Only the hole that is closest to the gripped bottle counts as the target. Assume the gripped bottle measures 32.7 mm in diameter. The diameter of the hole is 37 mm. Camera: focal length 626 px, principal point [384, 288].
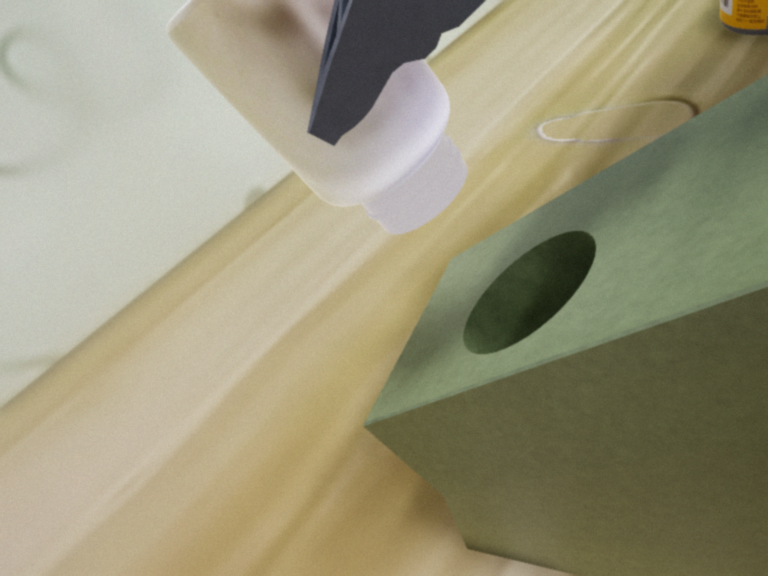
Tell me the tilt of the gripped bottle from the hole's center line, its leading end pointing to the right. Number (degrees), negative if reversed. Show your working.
Leading end at [423, 195]
30 mm back along its center line: [331, 84]
If it were straight, that would be at [320, 89]
The difference has a component of 11.0 px to the right
At about 5.22 px/mm, that's 11.0 / 5.22 = 2.1 mm
Its rear end leans asin(2.1 / 30) = 4° that way, so its leading end points to the left
Answer: -4
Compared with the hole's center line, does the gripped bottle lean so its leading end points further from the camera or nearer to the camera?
Further
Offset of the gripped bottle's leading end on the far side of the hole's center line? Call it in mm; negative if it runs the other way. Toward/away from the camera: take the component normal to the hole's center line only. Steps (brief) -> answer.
Leading end at [423, 195], hole at [525, 290]
Gap along the axis ≈ 31.7 mm
Pushed straight in, it lands at [520, 295]
Its miss has a component of 0.6 px nearer to the camera
Scale that way ≈ 1.78 px/mm
Offset = 0.6 / 1.78 = 0.3 mm
Answer: -0.3
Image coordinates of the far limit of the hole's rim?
[504, 269]
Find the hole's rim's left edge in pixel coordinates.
[465, 346]
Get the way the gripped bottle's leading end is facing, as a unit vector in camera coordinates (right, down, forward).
[0.61, 0.63, 0.49]
